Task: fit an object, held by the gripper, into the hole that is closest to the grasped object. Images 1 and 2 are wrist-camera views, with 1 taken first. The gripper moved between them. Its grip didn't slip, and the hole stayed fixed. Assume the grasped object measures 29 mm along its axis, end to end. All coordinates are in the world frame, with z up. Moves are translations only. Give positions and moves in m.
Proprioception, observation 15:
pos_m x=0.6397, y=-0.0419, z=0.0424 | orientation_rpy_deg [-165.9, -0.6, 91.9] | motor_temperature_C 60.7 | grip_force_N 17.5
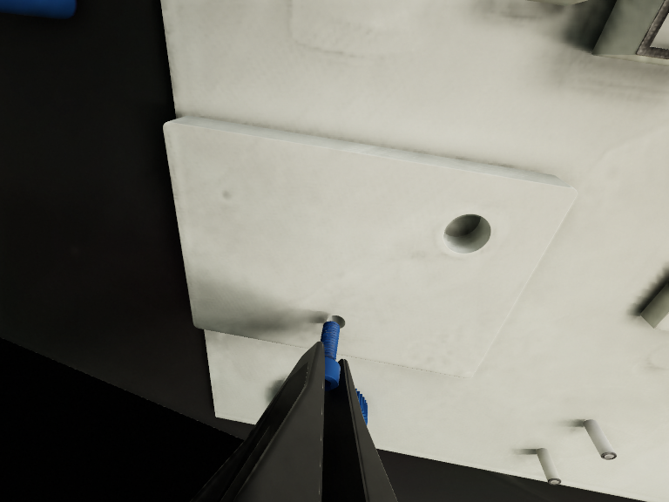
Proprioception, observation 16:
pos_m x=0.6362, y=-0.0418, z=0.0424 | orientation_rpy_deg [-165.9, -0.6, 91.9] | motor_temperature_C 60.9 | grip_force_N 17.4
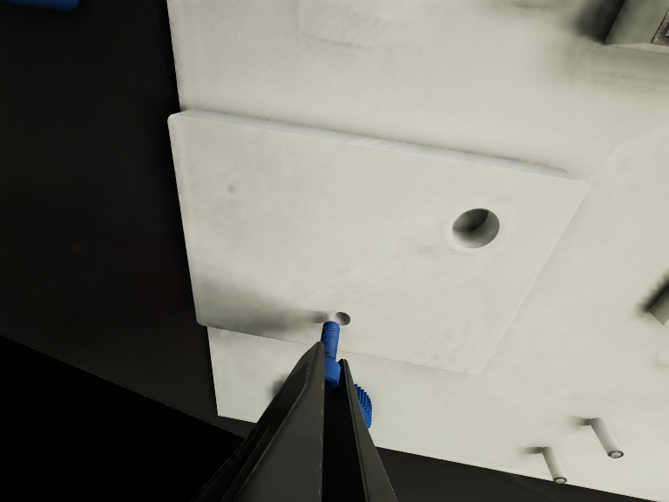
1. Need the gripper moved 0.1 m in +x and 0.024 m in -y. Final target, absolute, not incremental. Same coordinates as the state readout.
x=0.7362, y=-0.0658, z=0.0424
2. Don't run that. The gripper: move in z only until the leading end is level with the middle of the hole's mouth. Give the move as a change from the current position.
x=0.0000, y=0.0000, z=-0.0062
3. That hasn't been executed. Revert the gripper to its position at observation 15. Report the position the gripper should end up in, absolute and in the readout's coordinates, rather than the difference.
x=0.6397, y=-0.0419, z=0.0424
